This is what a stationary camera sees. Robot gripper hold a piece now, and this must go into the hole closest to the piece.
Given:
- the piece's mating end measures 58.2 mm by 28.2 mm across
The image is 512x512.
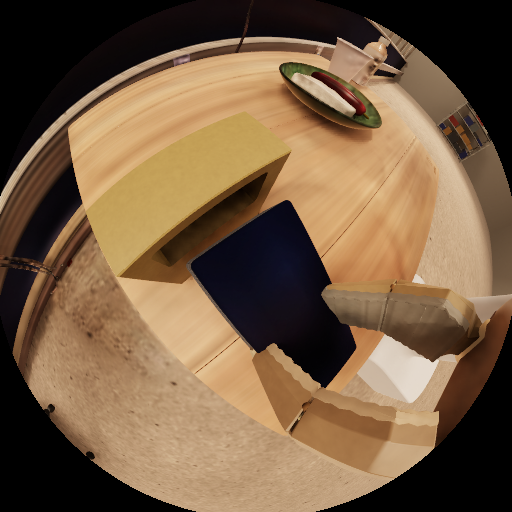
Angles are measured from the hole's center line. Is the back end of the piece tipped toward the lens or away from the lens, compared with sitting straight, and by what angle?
Away from the lens, 14°
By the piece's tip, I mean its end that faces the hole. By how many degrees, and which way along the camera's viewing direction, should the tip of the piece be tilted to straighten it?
14° away from the camera
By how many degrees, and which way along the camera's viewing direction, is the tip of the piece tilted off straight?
14° toward the camera
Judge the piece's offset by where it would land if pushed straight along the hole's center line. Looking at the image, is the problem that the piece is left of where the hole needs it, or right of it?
It's right of it.
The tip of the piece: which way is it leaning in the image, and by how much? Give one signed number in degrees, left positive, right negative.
-8°
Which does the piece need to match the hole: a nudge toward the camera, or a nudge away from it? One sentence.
It needs a nudge toward the camera.
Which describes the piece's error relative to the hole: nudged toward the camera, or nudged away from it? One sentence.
It's nudged away from the camera.
